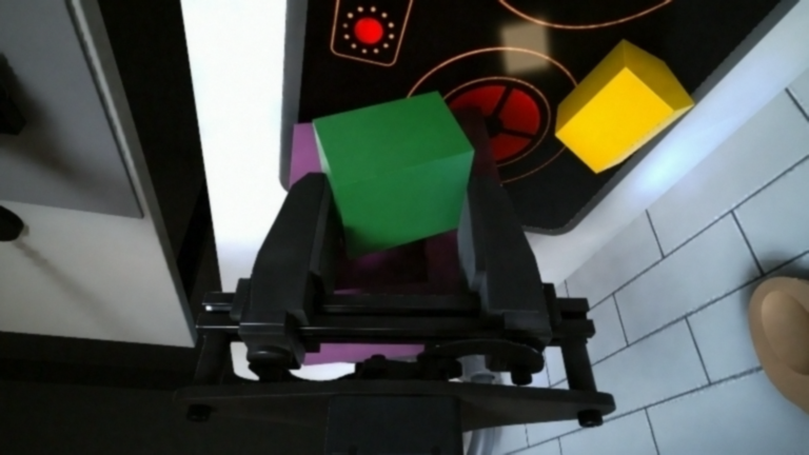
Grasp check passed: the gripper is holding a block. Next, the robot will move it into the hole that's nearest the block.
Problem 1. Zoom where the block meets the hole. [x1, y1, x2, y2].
[240, 30, 540, 330]
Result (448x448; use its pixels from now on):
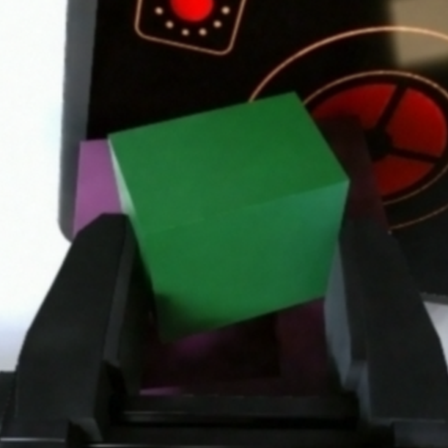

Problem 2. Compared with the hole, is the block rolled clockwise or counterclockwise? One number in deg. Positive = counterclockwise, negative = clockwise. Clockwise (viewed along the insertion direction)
+15

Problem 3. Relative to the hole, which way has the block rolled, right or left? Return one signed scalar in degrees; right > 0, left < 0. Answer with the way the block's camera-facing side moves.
+15

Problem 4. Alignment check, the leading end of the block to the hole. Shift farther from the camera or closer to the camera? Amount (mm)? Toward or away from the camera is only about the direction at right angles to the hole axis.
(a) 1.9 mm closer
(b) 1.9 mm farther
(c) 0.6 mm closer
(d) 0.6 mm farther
b

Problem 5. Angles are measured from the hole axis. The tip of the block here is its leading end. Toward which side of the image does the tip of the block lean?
Left

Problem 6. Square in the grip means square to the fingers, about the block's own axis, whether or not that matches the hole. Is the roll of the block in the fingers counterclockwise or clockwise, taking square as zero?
counterclockwise

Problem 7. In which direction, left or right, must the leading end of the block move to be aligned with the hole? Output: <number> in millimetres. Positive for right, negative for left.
-9.5

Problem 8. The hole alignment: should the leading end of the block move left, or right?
left

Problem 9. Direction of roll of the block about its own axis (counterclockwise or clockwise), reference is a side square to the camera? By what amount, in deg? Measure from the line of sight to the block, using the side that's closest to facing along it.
19 deg counterclockwise

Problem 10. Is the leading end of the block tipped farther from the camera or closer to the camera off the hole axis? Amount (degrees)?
1 deg farther

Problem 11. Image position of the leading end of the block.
[226, 274]

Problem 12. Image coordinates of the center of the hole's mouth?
[196, 331]

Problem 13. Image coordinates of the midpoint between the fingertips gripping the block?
[238, 250]

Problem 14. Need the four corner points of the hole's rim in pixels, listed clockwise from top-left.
[115, 291], [272, 276], [285, 375], [112, 392]

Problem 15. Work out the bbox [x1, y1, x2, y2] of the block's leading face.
[130, 213, 326, 345]

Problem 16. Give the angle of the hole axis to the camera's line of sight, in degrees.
32

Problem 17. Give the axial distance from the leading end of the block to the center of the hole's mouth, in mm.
24.9

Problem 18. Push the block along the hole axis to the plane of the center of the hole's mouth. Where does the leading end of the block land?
[233, 331]

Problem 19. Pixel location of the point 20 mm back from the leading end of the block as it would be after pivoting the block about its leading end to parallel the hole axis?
[219, 216]
